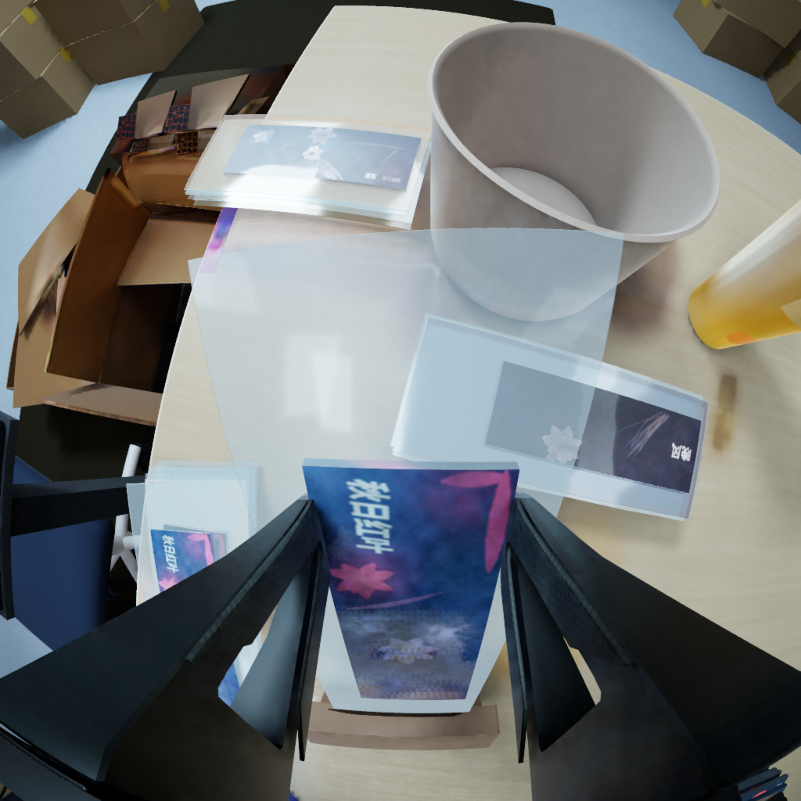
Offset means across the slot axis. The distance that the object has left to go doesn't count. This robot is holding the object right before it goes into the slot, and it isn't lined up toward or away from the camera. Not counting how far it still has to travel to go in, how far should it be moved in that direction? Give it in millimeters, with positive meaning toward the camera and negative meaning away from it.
-1.9 mm
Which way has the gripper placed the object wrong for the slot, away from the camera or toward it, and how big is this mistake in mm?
Toward the camera, 1.9 mm.
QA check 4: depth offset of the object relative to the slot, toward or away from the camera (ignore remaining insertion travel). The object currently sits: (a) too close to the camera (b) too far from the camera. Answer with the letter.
a
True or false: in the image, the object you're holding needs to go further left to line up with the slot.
True
